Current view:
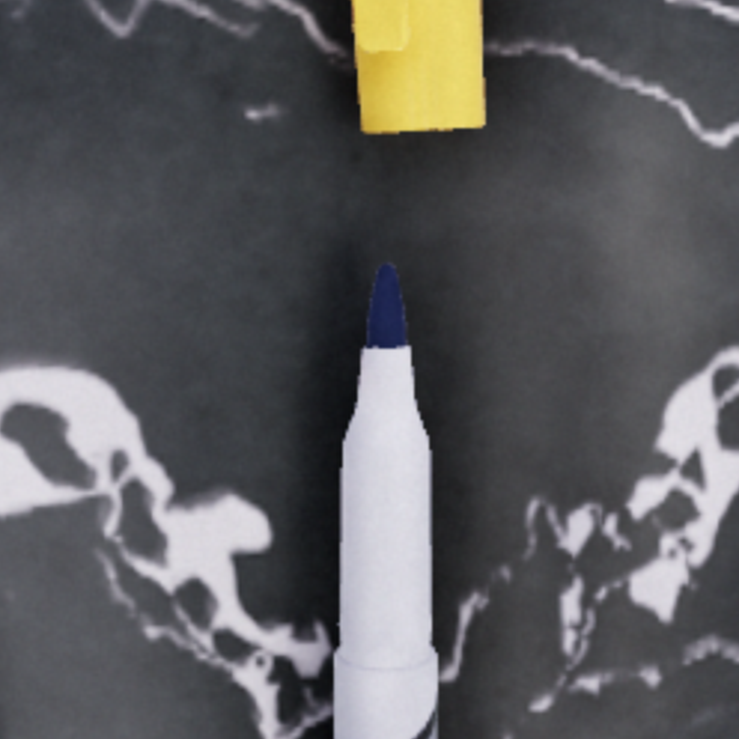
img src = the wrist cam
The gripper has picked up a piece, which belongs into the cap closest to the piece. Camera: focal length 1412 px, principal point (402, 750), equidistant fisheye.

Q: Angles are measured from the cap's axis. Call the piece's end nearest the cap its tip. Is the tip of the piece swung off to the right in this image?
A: Yes.
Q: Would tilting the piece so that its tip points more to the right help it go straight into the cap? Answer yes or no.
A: no
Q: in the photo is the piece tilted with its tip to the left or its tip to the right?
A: right
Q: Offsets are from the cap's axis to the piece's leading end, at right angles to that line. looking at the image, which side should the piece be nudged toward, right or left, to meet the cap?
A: right
